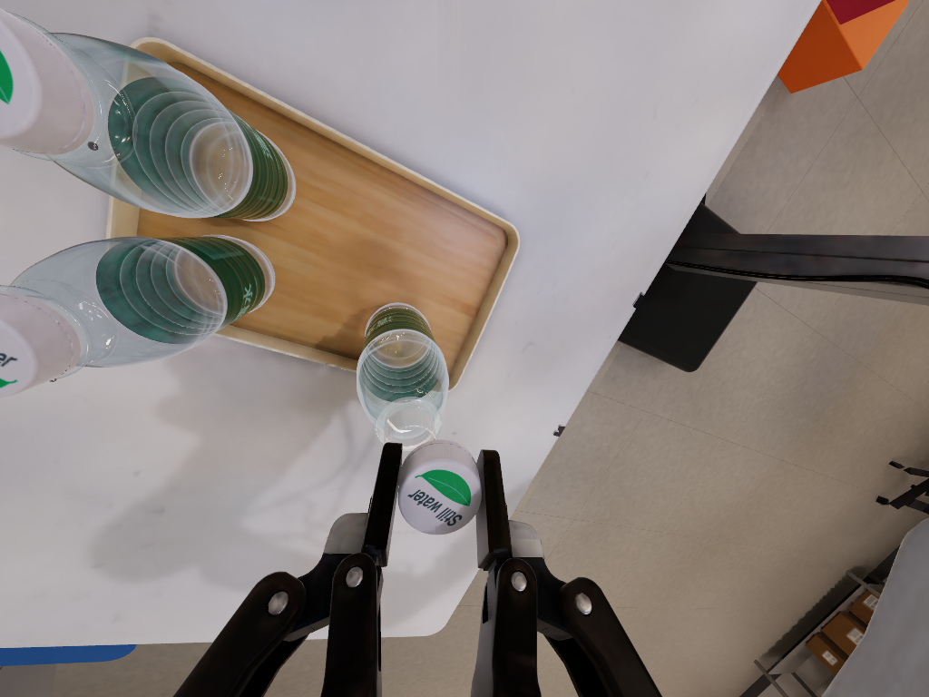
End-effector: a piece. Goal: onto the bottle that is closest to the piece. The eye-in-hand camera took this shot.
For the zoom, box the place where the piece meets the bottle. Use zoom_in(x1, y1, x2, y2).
zoom_in(360, 380, 520, 540)
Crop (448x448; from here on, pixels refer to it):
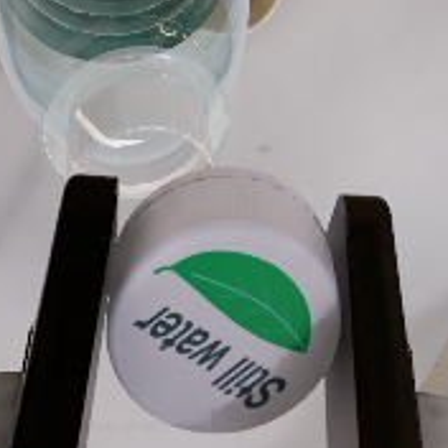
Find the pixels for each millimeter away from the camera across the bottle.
4.8
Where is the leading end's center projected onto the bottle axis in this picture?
(153, 270)
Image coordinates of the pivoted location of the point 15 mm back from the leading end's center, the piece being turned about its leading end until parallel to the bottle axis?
(239, 349)
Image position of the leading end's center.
(222, 266)
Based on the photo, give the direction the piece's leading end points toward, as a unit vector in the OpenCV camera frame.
[-0.11, -0.16, 0.98]
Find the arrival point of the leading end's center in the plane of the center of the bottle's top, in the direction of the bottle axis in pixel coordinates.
(204, 185)
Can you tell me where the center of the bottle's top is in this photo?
(143, 187)
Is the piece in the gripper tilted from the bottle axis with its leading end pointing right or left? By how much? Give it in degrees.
right, 6 degrees
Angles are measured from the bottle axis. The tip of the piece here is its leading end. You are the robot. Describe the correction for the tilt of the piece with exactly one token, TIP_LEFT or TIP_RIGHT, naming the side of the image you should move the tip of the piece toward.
TIP_LEFT
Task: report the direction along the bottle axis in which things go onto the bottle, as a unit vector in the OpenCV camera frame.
[-0.23, -0.36, 0.90]
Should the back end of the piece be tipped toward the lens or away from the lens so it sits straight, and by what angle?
Away from the lens, 13°
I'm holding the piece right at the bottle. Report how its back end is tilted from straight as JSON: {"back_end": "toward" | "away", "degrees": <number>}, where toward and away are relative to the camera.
{"back_end": "toward", "degrees": 13}
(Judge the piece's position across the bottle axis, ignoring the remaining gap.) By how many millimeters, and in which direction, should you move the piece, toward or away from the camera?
2 mm toward the camera
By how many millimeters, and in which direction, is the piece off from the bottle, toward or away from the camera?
2 mm away from the camera
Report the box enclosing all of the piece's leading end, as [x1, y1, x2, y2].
[112, 165, 329, 363]
